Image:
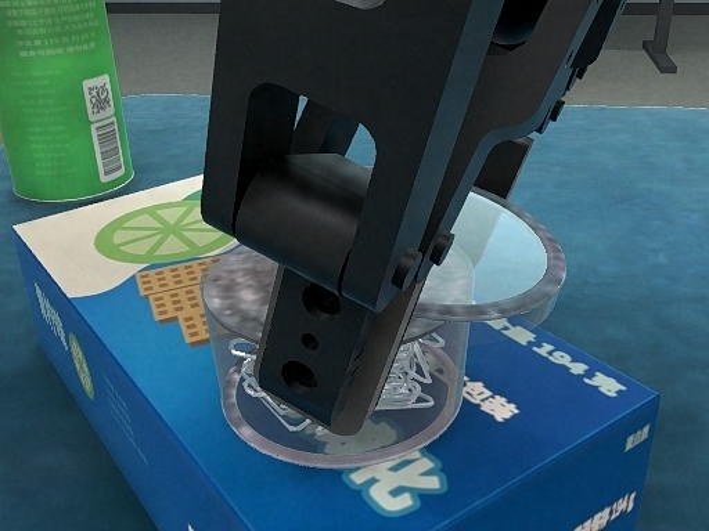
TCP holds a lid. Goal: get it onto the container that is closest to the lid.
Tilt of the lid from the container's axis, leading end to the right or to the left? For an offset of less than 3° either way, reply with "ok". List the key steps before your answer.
Leading end at (408, 255)
10 mm back along its center line: (418, 211)
If it were straight, that would be at (409, 209)
The difference has a component of 9.0 px to the right
At about 5.12 px/mm, that's 9.0 / 5.12 = 1.8 mm
Its back end leans asin(1.8 / 10) = 10° that way, so its leading end points to the left
Answer: Left
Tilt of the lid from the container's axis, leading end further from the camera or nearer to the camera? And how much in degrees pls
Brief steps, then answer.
If it were straight, the lid would be seen about 64° from end-on
It's seen about 61° from end-on
Its back end leans 64 - 61 = 3° nearer to the camera, so its leading end points further from the camera
Answer: 3° further
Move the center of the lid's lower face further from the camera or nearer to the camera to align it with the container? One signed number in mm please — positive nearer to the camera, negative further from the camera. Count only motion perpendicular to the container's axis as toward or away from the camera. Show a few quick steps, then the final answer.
Leading end at (408, 255), container at (337, 277)
Gap along the axis ≈ 8.0 mm
Pushed straight on, it lands at (408, 290)
Its miss has a component of 14.3 px nearer to the camera
Scale that way ≈ 2.25 px/mm
Offset = 14.3 / 2.25 = 6.4 mm
Answer: -6.4
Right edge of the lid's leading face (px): (553, 275)
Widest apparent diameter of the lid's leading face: 302 px
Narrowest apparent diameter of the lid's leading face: 145 px
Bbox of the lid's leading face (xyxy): [259, 190, 556, 346]
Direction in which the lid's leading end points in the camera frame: [-0.15, 0.85, 0.50]
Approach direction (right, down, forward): [0.03, 0.89, 0.45]
